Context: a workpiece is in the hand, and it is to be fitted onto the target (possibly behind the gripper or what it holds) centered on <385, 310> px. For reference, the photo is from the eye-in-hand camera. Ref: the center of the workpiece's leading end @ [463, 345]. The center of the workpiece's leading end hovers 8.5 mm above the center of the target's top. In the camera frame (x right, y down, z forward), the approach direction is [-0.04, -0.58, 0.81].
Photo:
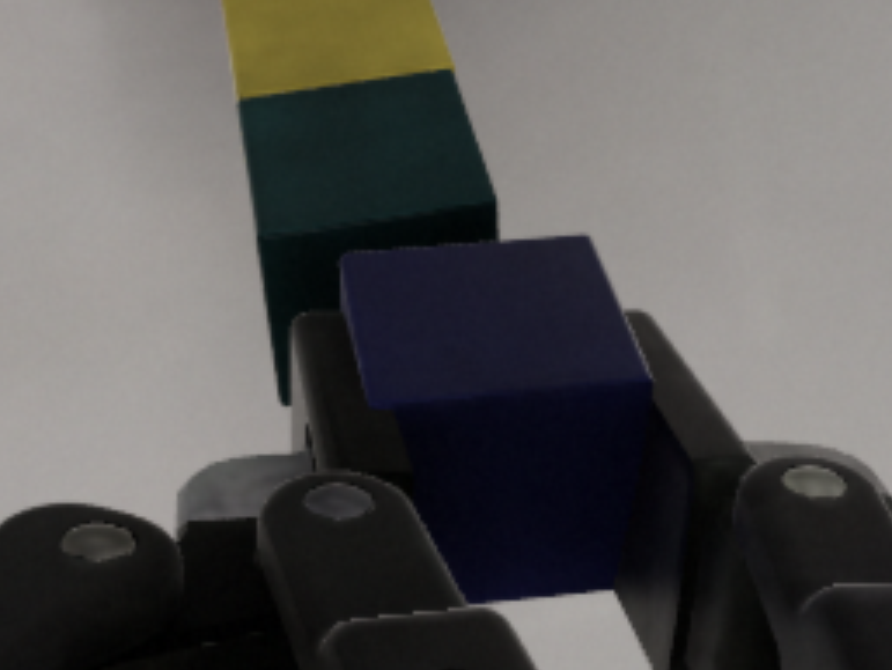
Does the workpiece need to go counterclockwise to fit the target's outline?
Yes
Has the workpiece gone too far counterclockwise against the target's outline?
No
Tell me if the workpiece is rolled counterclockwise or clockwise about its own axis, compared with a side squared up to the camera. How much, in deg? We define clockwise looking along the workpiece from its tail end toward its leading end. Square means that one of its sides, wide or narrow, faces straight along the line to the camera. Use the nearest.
14° clockwise
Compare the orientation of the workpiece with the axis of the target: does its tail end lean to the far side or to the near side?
near side
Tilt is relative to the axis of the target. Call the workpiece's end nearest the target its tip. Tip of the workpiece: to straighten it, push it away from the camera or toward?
Toward
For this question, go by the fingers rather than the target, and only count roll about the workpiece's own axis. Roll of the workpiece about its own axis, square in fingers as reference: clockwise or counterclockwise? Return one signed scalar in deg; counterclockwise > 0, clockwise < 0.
5
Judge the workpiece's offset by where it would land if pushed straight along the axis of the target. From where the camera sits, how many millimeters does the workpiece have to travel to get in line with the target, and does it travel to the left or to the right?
7.1 mm, to the left
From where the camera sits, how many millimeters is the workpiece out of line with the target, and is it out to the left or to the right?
7.1 mm, to the right
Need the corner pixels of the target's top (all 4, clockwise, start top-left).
[254, 235], [501, 198], [503, 378], [278, 412]
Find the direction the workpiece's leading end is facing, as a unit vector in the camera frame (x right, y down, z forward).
[0.00, -0.47, 0.88]
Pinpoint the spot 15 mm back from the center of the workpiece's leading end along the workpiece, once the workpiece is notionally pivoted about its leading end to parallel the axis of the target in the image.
[492, 449]
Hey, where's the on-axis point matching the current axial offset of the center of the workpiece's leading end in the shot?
[398, 364]
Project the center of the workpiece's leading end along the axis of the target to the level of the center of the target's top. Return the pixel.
[449, 291]
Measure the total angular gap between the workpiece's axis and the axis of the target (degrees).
8
